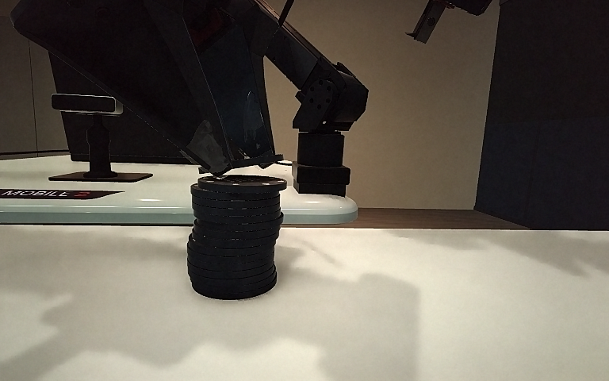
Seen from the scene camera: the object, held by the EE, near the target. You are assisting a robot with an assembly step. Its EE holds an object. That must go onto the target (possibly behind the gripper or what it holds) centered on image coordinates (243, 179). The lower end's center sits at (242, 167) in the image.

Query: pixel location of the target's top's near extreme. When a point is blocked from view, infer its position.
(243, 185)
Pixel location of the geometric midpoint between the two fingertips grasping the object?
(245, 166)
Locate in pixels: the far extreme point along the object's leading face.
(243, 167)
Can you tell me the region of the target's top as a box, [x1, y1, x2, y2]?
[197, 174, 287, 185]
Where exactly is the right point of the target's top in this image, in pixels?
(287, 180)
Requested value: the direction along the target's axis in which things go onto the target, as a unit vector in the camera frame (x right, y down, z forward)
[-0.05, 0.99, 0.15]
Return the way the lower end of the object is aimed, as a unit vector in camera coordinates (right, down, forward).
[0.16, 0.98, 0.10]
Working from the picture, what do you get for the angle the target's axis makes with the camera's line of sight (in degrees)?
83.0 degrees
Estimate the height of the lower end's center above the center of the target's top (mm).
4.9 mm
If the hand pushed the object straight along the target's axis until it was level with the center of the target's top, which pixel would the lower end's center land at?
(242, 177)
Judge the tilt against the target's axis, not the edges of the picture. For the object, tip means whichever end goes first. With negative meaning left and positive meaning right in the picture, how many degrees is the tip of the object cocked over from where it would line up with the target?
11.1°
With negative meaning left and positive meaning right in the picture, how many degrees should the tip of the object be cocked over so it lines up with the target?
-11.1°
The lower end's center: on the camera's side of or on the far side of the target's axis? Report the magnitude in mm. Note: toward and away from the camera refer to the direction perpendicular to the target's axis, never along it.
Unclear from this view: somewhere between 0.0 mm and 16.0 mm to the far side. I'd look again from closer, or from another side.
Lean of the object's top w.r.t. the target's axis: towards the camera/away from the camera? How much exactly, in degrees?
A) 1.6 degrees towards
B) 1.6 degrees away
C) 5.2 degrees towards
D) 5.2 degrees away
D
